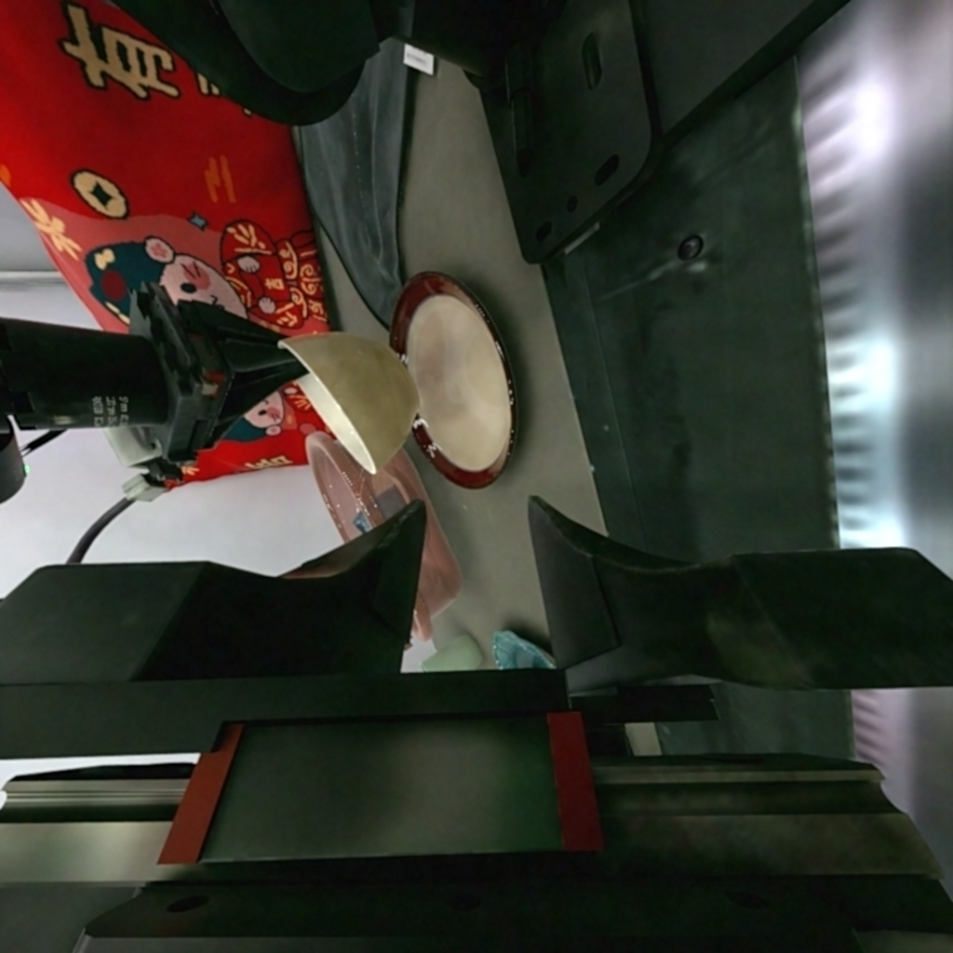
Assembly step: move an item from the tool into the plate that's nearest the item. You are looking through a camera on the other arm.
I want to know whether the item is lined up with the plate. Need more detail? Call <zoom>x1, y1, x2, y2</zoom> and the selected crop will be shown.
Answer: <zoom>120, 80, 600, 560</zoom>
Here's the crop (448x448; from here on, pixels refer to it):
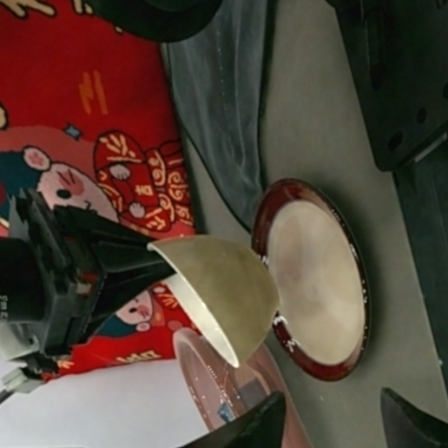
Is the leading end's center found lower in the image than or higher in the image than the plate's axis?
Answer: higher
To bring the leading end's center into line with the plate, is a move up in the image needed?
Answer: no
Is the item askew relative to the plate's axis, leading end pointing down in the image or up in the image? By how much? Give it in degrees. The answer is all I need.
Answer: up, 15.0°
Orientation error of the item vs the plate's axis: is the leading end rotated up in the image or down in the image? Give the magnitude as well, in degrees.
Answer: up, 15.0°
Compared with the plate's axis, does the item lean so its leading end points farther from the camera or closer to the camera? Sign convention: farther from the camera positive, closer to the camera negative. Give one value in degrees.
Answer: -3.3
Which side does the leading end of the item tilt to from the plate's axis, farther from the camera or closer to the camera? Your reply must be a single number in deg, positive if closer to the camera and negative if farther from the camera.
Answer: 3.3
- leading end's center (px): (256, 278)
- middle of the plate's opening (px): (298, 294)
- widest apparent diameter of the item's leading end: 80 px
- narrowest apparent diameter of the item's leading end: 25 px
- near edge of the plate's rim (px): (361, 283)
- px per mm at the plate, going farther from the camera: 0.5
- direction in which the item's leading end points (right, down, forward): [0.72, -0.59, 0.38]
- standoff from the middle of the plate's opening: 38.7 mm
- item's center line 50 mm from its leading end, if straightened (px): (204, 289)
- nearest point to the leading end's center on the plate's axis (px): (265, 303)
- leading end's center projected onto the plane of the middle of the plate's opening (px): (290, 270)
